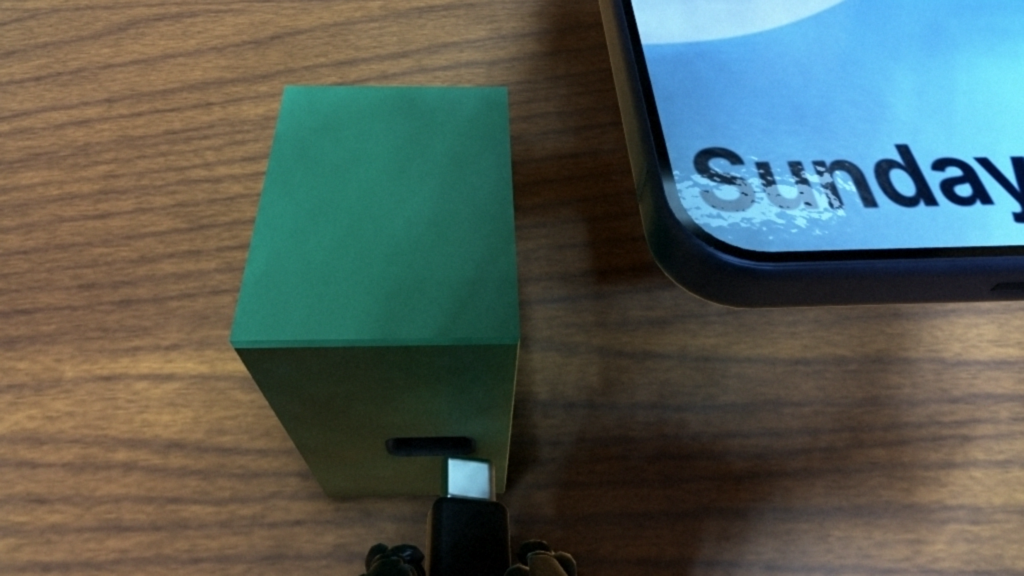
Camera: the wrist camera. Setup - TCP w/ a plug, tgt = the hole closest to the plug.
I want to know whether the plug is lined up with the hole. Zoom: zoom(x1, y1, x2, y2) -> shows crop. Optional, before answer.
zoom(330, 306, 600, 576)
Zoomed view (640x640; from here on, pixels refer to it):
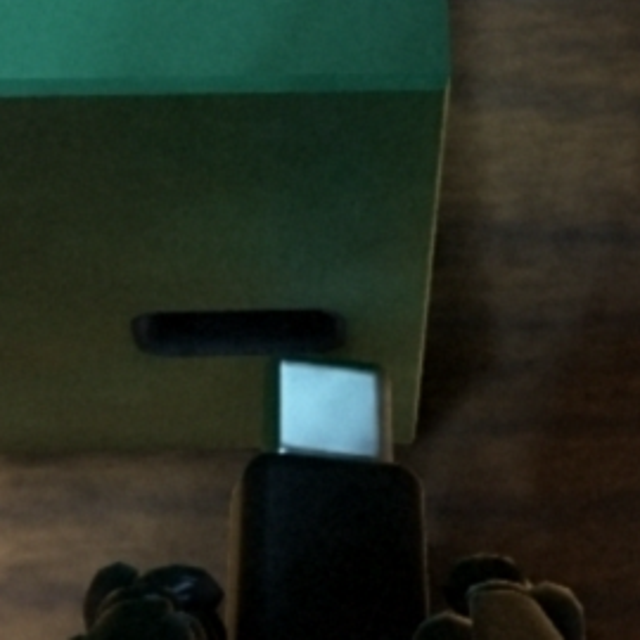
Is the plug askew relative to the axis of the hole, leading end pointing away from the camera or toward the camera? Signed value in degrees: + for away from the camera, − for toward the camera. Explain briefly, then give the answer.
If it were straight, the plug would be seen about 70° from end-on
It's seen about 60° from end-on
Its rear end leans 70 - 60 = 10° toward the camera, so its leading end points away from the camera
Final answer: 10
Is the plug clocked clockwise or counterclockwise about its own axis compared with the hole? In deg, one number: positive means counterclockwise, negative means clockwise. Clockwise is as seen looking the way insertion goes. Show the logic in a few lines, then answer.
Across its leading end, its midline runs from (265, 353) to (388, 367)
Matched to the hole, that would run from (263, 362) to (390, 359)
So it's rolled about 15° clockwise
Final answer: -15
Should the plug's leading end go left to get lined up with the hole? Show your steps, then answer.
Leading end at (327, 360), hole at (239, 333)
Gap along the axis ≈ 2.5 mm
Pushed straight in, it lands at (327, 323)
Its miss has a component of 87.0 px right
Scale that way ≈ 15.3 px/mm
Offset = 87.0 / 15.3 = 5.7 mm
Final answer: Yes
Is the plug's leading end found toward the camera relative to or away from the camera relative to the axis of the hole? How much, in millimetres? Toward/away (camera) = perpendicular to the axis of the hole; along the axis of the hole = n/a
Toward, 1.7 mm
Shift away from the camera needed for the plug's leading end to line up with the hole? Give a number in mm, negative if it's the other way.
1.7
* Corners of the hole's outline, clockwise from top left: (135, 313), (336, 309), (337, 351), (148, 356)
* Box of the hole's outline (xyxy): [135, 309, 337, 356]
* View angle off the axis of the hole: 69°
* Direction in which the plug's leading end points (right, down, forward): [-0.05, -0.72, 0.69]
